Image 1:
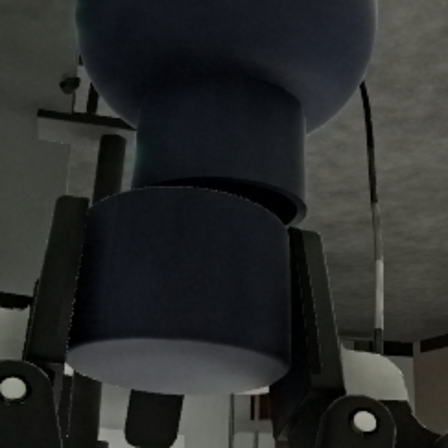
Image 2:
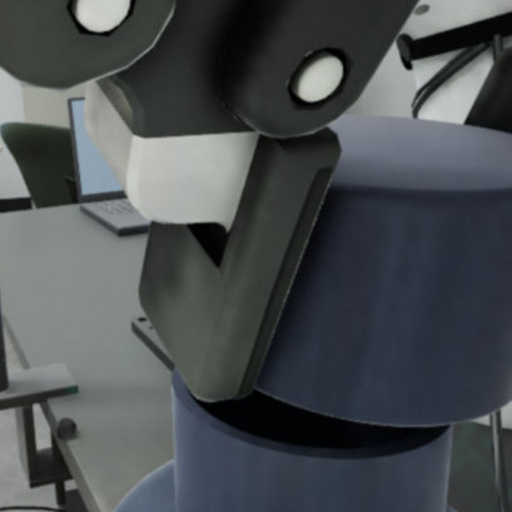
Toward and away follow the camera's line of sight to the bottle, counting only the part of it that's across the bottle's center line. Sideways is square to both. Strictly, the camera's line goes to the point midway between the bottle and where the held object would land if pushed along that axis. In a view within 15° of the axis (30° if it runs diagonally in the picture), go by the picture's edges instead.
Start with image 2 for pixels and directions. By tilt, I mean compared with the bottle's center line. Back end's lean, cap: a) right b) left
a
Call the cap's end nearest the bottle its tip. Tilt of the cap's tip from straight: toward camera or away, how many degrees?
Away, 5°
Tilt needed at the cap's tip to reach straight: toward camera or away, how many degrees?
Toward, 5°
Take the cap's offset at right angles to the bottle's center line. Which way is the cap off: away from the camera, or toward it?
away
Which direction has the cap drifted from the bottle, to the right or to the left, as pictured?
It has drifted to the right.
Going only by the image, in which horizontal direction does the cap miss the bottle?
Rightward
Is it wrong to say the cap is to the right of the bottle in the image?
No
